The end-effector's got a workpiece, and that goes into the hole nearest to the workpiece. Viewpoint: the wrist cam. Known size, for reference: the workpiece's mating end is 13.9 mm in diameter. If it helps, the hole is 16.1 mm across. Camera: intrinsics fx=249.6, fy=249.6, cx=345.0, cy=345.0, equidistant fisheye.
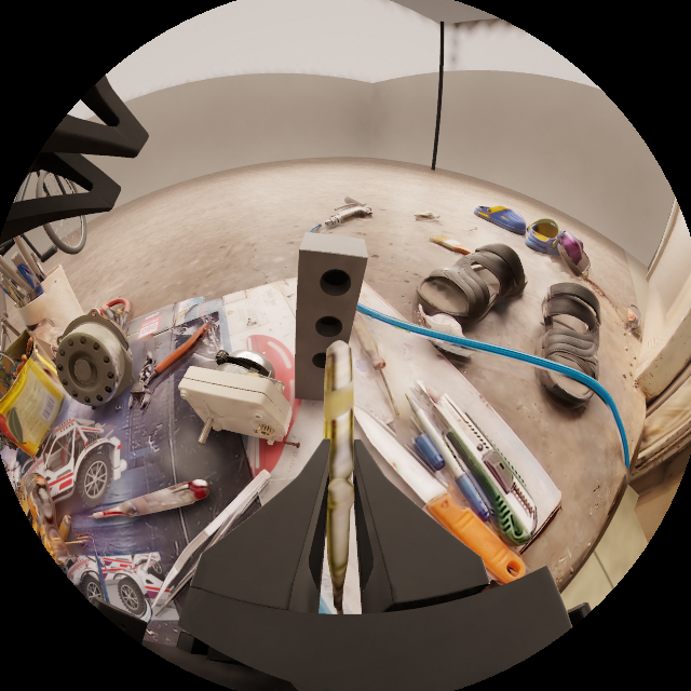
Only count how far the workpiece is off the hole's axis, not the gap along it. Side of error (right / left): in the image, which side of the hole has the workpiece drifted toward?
Right

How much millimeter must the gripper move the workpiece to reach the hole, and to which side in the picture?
6 mm to the left

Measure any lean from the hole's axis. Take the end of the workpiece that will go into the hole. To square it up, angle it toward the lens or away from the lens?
Away from the lens
